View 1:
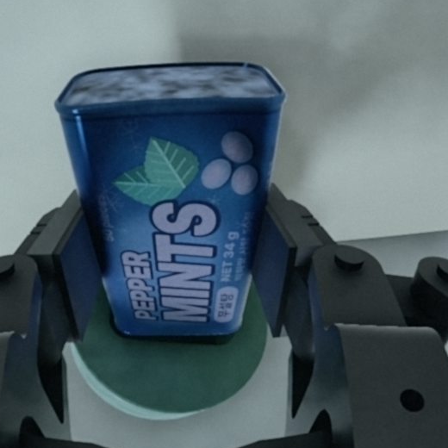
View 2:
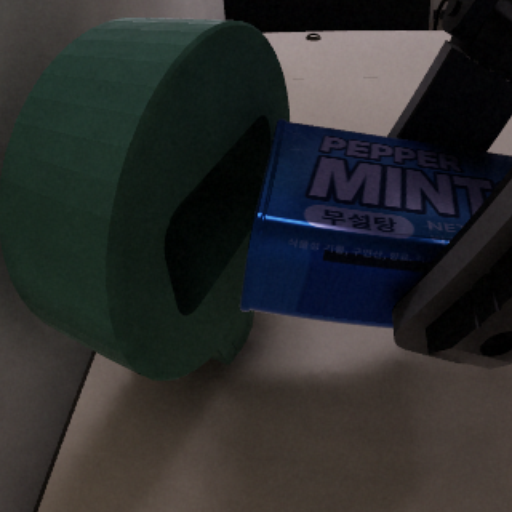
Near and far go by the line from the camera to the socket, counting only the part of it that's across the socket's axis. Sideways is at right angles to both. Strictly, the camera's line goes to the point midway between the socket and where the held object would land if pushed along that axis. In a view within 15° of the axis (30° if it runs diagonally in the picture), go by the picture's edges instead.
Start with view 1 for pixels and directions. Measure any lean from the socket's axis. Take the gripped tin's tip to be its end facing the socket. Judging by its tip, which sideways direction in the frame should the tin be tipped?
Left
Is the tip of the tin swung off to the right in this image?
Yes.
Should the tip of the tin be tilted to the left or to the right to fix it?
The tip should be tilted to the left.
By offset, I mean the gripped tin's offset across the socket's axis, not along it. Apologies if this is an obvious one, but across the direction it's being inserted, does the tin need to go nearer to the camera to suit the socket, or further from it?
further
